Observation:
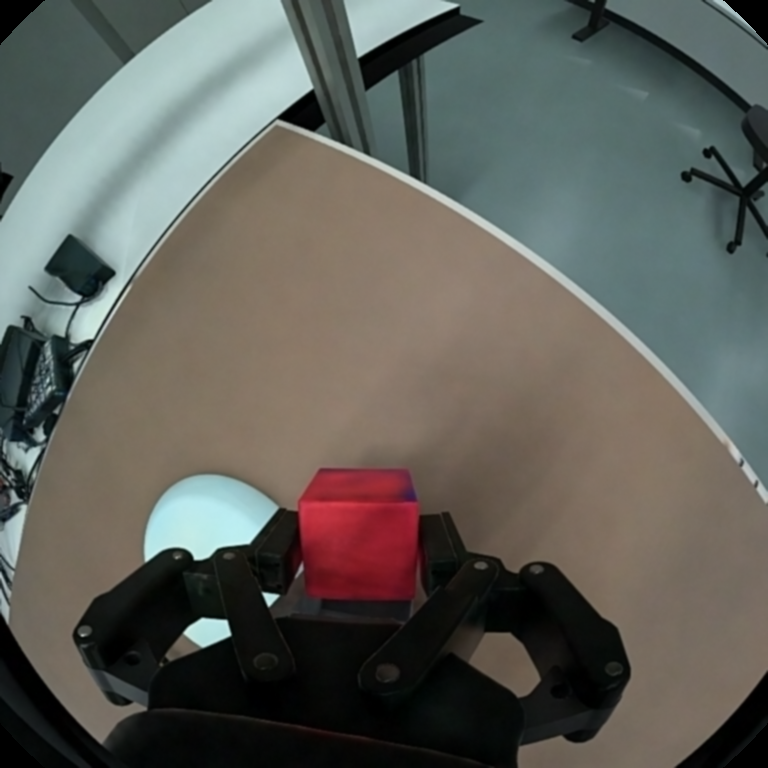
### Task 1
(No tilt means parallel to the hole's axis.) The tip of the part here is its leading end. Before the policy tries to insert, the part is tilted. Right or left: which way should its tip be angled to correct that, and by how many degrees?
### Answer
Left, 5.6 degrees
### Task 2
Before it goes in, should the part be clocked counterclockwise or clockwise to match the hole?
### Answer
clockwise
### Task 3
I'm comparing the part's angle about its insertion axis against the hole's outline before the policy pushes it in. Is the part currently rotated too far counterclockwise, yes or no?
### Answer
Yes.
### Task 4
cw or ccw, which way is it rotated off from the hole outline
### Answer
ccw
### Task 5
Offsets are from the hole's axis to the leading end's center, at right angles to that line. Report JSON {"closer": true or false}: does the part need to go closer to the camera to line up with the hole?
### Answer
{"closer": true}
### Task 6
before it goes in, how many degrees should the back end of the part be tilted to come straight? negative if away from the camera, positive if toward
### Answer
-8.8°
